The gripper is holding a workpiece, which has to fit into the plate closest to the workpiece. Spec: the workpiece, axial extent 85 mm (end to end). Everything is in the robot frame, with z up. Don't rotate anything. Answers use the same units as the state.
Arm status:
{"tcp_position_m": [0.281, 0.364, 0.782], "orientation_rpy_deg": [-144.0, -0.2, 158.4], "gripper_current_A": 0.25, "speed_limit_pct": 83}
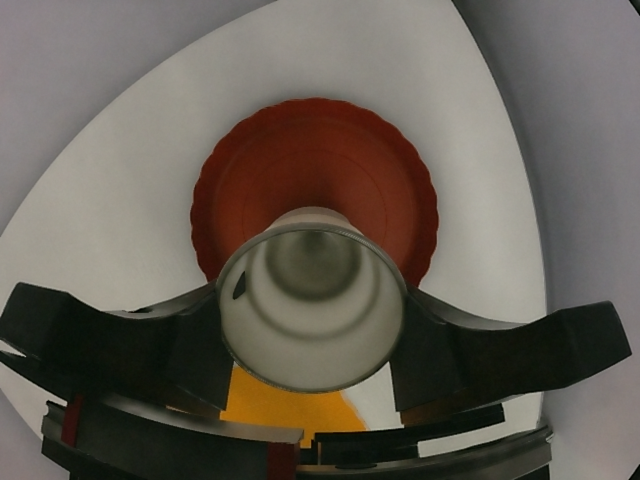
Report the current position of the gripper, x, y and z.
[0.281, 0.364, 0.782]
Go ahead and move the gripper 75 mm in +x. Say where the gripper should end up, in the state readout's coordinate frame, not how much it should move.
[0.356, 0.364, 0.782]
